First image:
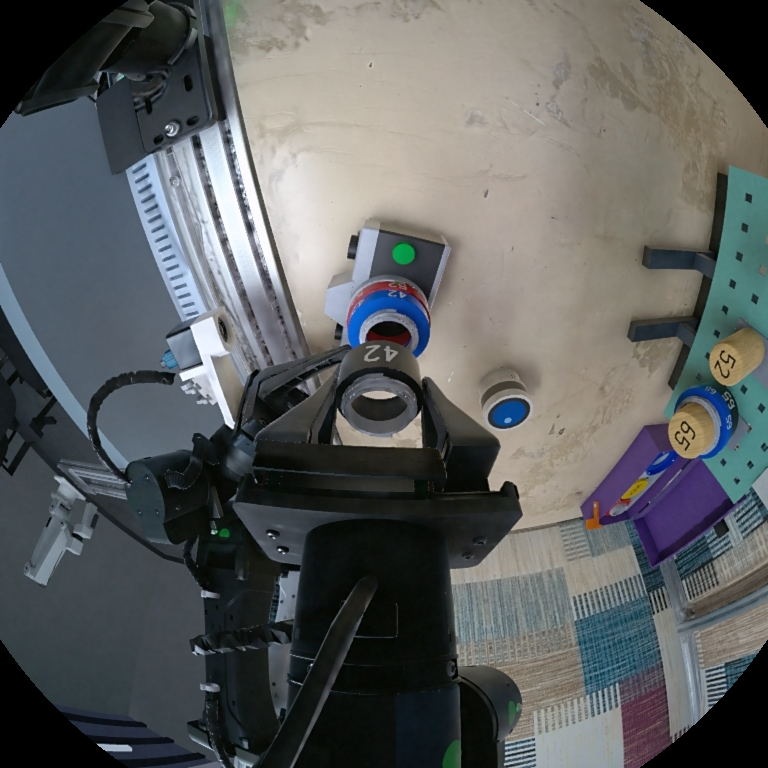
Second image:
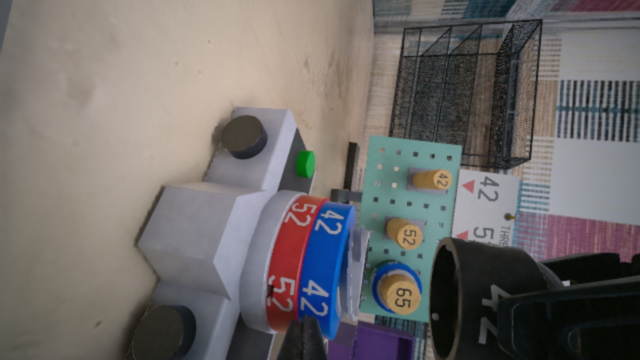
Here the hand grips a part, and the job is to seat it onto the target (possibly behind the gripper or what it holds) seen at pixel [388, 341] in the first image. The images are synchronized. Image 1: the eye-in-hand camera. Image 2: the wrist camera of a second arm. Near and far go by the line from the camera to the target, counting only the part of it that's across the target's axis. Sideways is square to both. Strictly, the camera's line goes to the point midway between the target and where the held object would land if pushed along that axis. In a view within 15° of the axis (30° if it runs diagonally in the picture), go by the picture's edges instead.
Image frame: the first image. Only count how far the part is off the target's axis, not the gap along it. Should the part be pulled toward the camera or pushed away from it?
pulled

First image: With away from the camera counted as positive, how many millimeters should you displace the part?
-3.1 mm

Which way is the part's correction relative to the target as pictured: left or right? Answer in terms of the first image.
Right

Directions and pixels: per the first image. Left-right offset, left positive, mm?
4.9 mm

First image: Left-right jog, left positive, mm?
-4.9 mm
